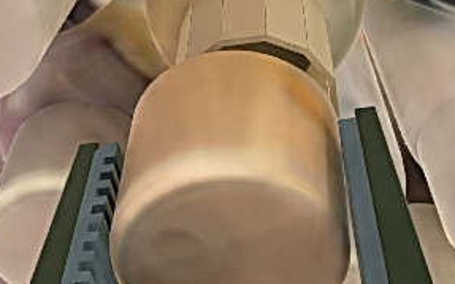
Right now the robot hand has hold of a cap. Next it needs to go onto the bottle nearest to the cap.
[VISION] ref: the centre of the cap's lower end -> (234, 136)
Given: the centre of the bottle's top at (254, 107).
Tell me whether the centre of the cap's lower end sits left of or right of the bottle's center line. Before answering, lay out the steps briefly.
Leading end at (234, 136), bottle at (254, 107)
Gap along the axis ≈ 9.4 mm
Pushed straight on, it lands at (235, 108)
Its miss has a component of 19.3 px left
Scale that way ≈ 4.97 px/mm
Offset = 19.3 / 4.97 = 3.9 mm
Answer: Left
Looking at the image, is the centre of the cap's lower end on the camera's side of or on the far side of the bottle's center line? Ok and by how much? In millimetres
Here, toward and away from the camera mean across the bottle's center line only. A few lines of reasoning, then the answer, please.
Leading end at (234, 136), bottle at (254, 107)
Gap along the axis ≈ 9.4 mm
Pushed straight on, it lands at (235, 108)
Its miss has a component of 0.6 px away from the camera
Scale that way ≈ 4.06 px/mm
Offset = 0.6 / 4.06 = 0.1 mm
Answer: Far side, 0.1 mm
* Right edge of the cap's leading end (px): (339, 137)
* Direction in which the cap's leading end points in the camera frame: [0.04, -0.53, 0.85]
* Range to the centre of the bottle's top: 16.2 cm
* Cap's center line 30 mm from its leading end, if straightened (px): (232, 251)
